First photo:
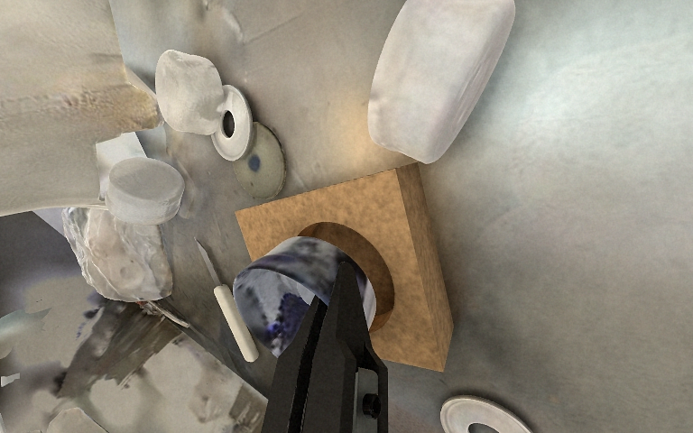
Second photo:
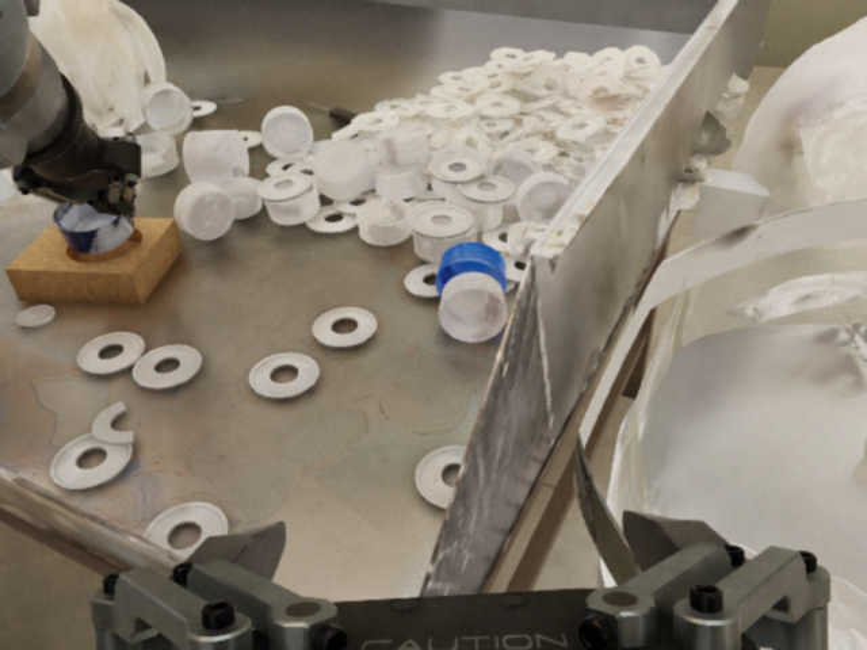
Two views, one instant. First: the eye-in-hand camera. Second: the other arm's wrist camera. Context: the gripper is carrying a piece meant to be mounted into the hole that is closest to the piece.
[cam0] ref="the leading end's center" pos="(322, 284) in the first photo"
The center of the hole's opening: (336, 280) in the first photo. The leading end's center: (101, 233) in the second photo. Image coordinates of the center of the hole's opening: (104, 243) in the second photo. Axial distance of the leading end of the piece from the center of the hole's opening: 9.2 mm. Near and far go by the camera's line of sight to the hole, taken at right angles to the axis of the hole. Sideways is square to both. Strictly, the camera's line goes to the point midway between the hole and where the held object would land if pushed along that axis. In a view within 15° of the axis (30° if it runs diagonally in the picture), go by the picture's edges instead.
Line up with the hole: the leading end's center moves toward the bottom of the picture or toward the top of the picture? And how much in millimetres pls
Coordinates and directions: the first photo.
down, 3.0 mm
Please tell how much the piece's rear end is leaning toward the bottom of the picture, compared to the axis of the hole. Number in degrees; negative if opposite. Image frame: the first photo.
10
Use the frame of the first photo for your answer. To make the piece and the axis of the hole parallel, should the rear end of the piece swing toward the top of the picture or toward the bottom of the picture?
up
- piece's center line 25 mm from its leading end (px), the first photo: (292, 323)
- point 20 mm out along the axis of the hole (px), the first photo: (312, 300)
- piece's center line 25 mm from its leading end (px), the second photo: (91, 211)
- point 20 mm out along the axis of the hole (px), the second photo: (98, 224)
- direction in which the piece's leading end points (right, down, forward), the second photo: [0.02, 0.67, 0.75]
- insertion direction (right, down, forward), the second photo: [0.03, 0.79, 0.61]
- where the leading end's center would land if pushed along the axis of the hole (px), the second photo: (104, 241)
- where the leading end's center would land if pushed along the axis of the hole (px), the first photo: (332, 276)
